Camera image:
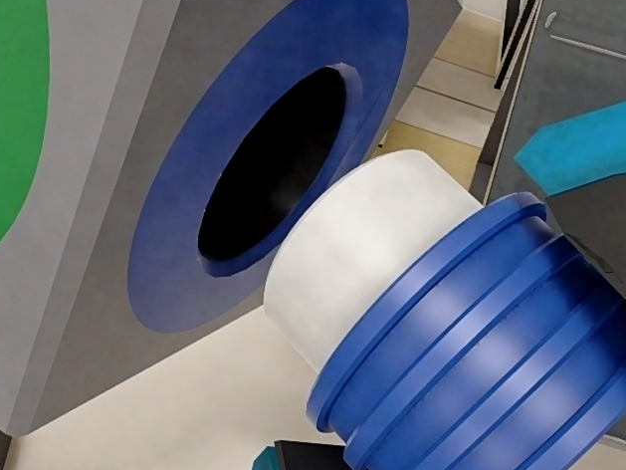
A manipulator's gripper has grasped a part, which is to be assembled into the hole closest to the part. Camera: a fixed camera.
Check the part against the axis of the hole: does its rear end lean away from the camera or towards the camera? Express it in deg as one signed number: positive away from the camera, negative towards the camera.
-12.8
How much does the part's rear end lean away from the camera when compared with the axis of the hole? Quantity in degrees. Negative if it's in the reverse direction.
-12.8
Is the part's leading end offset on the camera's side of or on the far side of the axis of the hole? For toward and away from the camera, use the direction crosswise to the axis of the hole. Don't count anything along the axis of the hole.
Camera's side
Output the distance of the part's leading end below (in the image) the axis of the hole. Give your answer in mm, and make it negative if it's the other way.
1
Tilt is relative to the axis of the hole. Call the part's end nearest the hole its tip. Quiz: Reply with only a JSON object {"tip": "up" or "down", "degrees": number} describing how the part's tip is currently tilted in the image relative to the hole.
{"tip": "up", "degrees": 5.8}
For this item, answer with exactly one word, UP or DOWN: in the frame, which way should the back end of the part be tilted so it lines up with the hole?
UP
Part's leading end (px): (350, 242)
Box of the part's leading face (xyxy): [258, 144, 430, 322]
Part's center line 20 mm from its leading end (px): (447, 340)
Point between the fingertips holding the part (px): (457, 345)
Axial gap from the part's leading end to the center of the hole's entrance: 14 mm
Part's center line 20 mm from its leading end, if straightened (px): (457, 329)
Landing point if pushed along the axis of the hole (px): (275, 182)
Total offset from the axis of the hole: 3 mm
